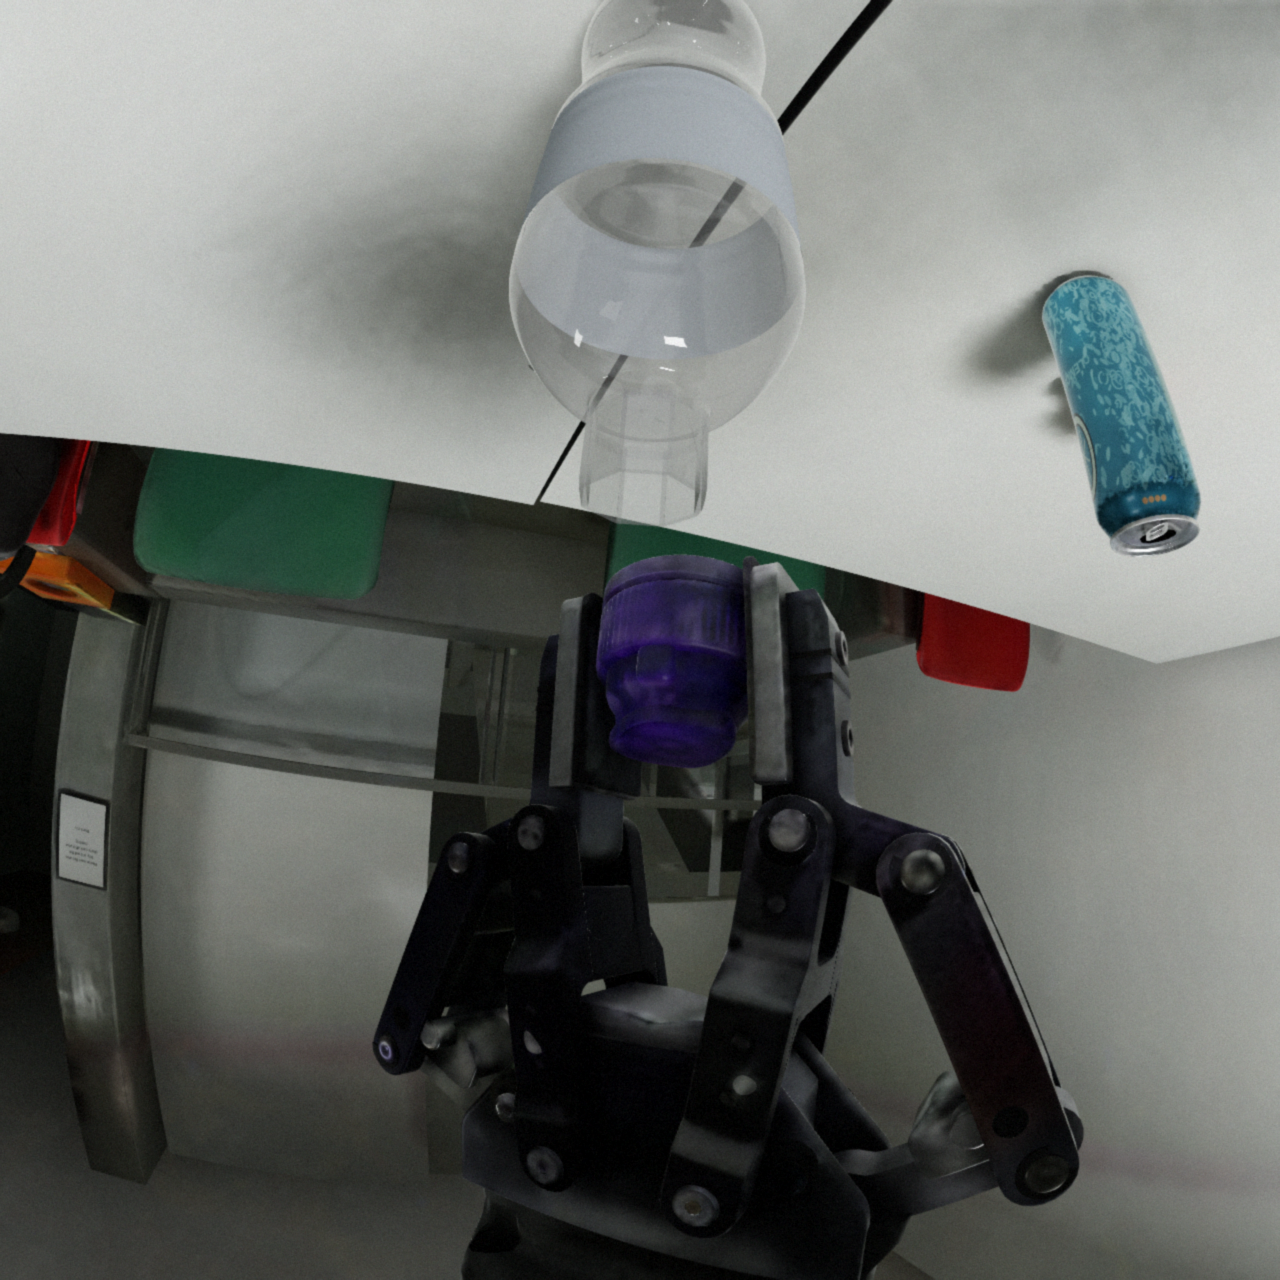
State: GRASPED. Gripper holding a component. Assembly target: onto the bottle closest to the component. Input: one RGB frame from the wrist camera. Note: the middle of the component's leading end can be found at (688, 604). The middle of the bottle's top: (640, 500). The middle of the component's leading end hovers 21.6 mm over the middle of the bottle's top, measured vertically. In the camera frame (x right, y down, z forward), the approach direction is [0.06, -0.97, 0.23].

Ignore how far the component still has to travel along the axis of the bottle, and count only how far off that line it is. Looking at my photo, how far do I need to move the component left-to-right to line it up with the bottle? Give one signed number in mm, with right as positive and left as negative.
-10.5 mm
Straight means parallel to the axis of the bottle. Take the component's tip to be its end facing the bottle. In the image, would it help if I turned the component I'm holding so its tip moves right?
No
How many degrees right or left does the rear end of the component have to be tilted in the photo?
3° right.
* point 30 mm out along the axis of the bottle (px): (631, 645)
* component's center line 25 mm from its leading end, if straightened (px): (682, 736)
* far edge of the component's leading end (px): (682, 643)
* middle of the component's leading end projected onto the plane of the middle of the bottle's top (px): (692, 501)
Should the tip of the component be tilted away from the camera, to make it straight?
No
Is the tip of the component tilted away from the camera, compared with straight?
Yes
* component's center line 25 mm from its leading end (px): (678, 728)
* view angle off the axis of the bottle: 64 degrees
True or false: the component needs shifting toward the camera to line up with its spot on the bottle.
False
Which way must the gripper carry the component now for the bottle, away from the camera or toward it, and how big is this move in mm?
Away from the camera, 0.9 mm.
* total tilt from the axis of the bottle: 15 degrees
